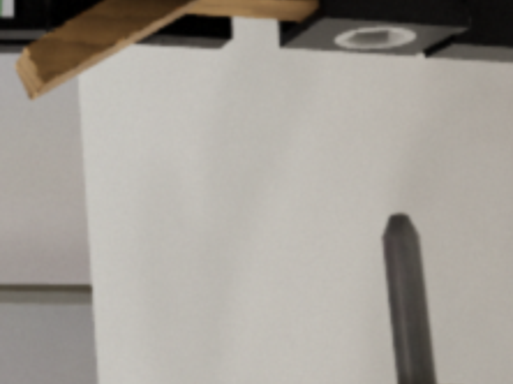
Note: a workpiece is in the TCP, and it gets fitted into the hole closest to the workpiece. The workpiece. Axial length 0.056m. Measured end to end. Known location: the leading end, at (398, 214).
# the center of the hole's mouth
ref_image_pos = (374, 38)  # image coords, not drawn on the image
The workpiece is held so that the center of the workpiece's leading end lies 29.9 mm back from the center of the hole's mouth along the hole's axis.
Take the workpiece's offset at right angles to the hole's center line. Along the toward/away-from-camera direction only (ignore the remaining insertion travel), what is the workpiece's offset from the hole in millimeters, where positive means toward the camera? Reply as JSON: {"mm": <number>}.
{"mm": -6}

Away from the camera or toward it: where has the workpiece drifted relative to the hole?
Away from it
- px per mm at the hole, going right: 5.9
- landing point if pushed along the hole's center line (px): (385, 46)
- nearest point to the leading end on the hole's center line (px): (387, 210)
